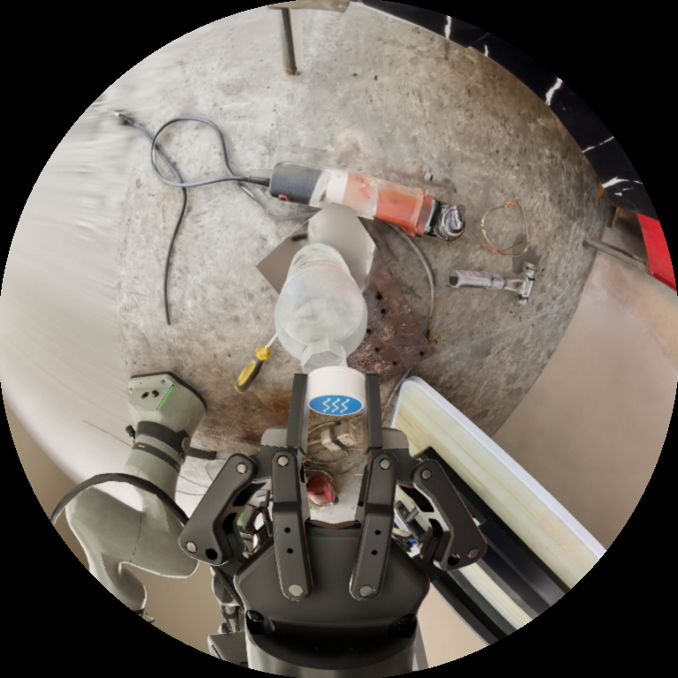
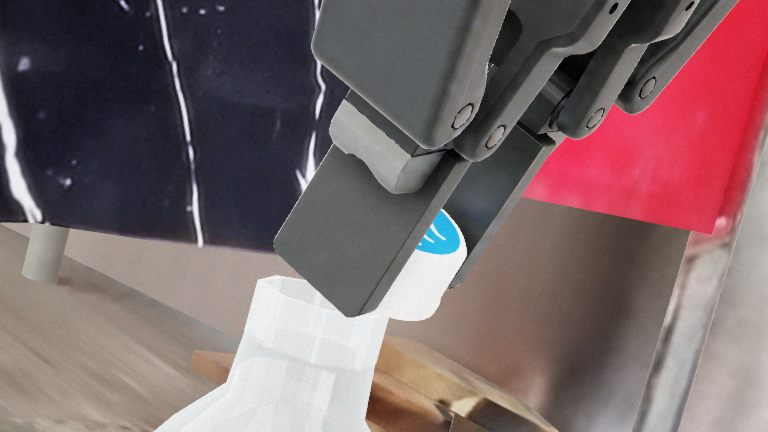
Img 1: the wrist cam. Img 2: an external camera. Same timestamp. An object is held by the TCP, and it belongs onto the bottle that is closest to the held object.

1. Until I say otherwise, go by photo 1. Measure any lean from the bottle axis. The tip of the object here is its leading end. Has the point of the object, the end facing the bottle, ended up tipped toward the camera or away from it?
Toward the camera

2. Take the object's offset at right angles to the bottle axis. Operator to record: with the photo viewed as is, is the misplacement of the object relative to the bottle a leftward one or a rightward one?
Rightward

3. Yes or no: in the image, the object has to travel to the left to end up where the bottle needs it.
Yes

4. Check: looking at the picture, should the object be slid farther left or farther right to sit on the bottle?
Farther left

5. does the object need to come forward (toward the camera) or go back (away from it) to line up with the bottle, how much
forward, 4.7 mm

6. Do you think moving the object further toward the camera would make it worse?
No

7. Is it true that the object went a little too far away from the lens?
Yes

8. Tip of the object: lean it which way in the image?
Left

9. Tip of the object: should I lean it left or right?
Left.
